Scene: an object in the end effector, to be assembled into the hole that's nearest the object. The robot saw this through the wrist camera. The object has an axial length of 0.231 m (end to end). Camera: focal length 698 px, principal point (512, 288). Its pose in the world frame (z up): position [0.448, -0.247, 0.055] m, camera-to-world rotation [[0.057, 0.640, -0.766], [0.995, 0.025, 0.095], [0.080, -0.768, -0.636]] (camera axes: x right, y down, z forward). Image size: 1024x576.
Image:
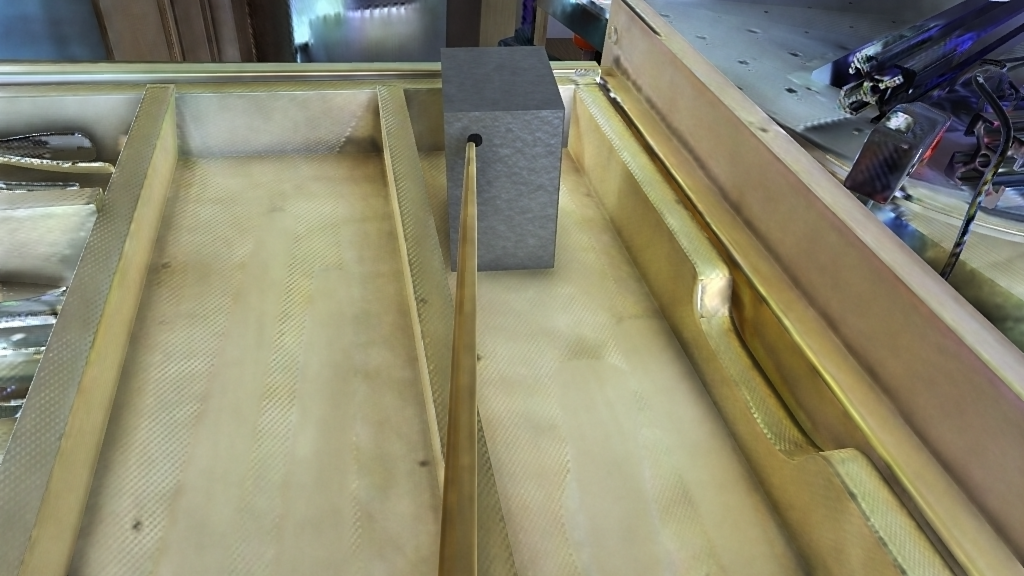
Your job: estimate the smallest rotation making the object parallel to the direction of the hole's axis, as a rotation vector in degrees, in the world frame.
[0, -1, 4]

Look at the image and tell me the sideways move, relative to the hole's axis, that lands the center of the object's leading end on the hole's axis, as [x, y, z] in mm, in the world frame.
[-0.1, 1.5, -0.3]

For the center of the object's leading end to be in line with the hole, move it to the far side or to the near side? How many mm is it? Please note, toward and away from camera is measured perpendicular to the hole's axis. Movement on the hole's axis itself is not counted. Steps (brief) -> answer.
Leading end at (470, 145), hole at (474, 140)
Gap along the axis ≈ 4.3 mm
Pushed straight in, it lands at (470, 139)
Its miss has a component of 1.3 px to the near side
Scale that way ≈ 2.65 px/mm
Offset = 1.3 / 2.65 = 0.5 mm
Answer: Far side, 0.5 mm

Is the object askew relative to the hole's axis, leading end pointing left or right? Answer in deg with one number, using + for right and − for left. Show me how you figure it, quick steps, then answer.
Leading end at (470, 145)
50 mm back along its center line: (468, 234)
If it were straight, that would be at (479, 232)
The difference has a component of 11.7 px left
At about 3.56 px/mm, that's 11.7 / 3.56 = 3.3 mm
Its rear end leans asin(3.3 / 50) = 4° that way, so its leading end points right
Answer: +4

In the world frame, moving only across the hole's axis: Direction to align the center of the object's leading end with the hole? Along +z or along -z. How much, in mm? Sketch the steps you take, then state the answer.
Move right ≈ 1.5 mm, along [-0.04, 0.99, 0.14]
Move to the far side ≈ 0.5 mm, along [-0.01, 0.14, -0.99]
z: 1.5 × 0.14 + 0.5 × -0.99 = -0.3 mm
Answer: -z, 0.3 mm

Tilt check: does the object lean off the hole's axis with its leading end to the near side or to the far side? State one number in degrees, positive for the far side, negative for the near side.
0

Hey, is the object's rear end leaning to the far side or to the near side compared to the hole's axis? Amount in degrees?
0 degrees

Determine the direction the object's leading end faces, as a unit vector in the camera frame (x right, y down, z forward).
[-0.03, -0.65, 0.76]

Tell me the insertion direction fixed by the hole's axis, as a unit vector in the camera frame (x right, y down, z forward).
[-0.09, -0.64, 0.76]

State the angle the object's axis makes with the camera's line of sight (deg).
29 degrees

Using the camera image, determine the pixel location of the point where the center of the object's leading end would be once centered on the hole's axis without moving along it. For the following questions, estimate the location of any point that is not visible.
(475, 146)
